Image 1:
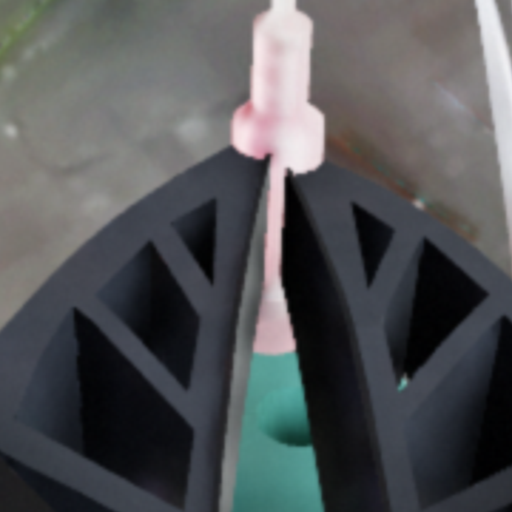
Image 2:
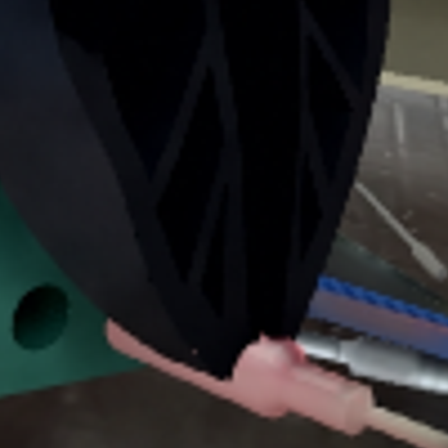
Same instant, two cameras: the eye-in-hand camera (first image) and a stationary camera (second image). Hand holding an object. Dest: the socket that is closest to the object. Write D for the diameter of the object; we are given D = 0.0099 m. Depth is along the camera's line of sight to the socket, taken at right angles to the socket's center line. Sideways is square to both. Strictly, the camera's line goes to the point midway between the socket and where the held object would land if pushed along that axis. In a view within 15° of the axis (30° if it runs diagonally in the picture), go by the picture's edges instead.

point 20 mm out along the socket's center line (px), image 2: [122, 355]
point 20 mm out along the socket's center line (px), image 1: [308, 295]

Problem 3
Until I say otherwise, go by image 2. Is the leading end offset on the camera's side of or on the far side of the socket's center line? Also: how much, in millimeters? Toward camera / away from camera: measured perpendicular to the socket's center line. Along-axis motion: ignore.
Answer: far side, 1.5 mm

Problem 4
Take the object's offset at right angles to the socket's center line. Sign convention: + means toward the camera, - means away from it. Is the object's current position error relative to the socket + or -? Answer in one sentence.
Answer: The error is -.
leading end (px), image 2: [132, 318]
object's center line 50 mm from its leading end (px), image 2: [430, 439]
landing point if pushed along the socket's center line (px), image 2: [62, 289]

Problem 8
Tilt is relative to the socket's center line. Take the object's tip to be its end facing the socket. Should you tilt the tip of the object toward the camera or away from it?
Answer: away
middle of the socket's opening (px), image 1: [297, 416]
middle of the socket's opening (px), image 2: [41, 317]
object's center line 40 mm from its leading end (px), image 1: [282, 26]
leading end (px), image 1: [269, 327]
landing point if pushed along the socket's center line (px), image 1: [261, 431]

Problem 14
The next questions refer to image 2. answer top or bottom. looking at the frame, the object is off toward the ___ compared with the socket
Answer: top

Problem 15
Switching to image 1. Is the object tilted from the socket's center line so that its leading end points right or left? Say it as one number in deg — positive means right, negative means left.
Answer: 1
